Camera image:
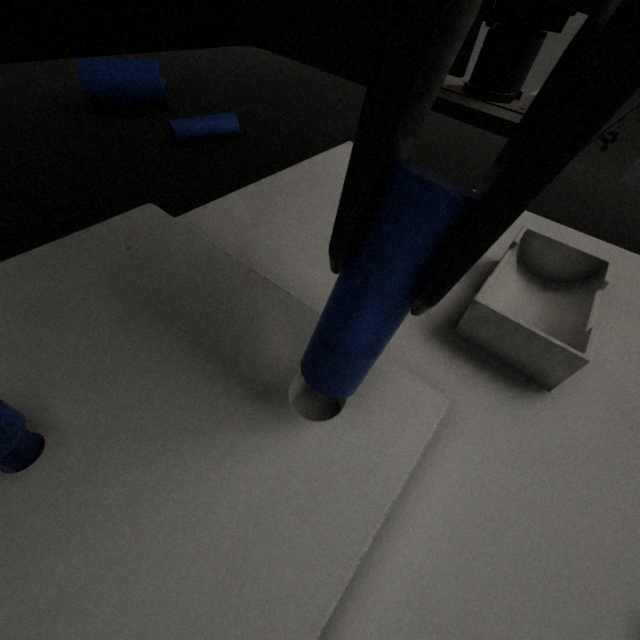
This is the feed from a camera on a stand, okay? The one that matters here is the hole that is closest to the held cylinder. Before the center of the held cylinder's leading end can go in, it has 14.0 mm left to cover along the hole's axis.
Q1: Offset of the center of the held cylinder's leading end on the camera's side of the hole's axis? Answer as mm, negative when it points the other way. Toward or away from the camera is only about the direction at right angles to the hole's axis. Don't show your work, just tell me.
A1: 1.3
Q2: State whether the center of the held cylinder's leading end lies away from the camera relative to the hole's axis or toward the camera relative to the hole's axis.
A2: Toward
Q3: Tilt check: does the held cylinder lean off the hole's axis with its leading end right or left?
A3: Left
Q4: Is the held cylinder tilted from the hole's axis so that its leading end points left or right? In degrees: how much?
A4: Left, 12.6°
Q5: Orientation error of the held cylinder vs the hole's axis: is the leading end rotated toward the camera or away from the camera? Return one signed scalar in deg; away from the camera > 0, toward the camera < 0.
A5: -12.8
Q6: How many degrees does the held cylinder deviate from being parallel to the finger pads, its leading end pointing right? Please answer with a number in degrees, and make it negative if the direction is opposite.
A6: -0.5
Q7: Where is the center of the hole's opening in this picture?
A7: (318, 392)
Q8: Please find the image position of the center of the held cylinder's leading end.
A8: (329, 373)
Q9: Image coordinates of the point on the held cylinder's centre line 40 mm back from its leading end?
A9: (408, 227)
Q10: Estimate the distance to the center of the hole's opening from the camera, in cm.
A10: 9.2 cm
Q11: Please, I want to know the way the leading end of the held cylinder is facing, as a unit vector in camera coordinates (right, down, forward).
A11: [-0.32, 0.73, 0.60]
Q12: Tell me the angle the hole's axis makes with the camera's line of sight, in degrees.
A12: 27.0°
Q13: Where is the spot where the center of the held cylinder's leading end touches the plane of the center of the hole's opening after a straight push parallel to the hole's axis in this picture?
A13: (324, 397)
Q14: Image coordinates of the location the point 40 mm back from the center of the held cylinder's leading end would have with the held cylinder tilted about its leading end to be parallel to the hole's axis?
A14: (356, 239)
